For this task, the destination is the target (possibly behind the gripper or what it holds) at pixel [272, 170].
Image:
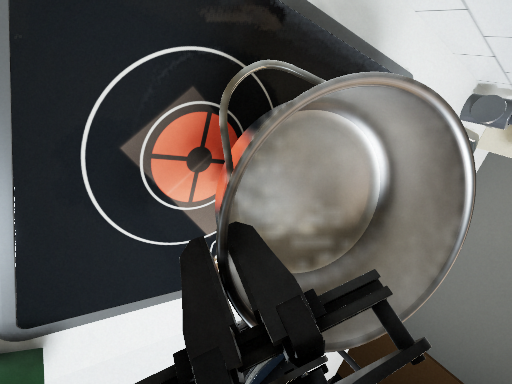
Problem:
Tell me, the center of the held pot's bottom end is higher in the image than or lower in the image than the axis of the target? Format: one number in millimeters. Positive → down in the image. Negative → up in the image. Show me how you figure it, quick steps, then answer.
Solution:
Leading end at [307, 196], target at [272, 170]
Gap along the axis ≈ 34.3 mm
Pushed straight on, it lands at [270, 174]
Its miss has a component of 4.2 px down in the image
Scale that way ≈ 1.49 px/mm
Offset = 4.2 / 1.49 = 2.8 mm
=> 2.8

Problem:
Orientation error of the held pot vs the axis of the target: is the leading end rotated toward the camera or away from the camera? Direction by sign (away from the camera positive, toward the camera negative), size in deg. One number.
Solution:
24
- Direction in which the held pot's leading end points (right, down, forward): [-0.28, -0.26, 0.93]
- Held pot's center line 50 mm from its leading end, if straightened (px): [384, 244]
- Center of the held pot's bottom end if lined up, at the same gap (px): [308, 192]
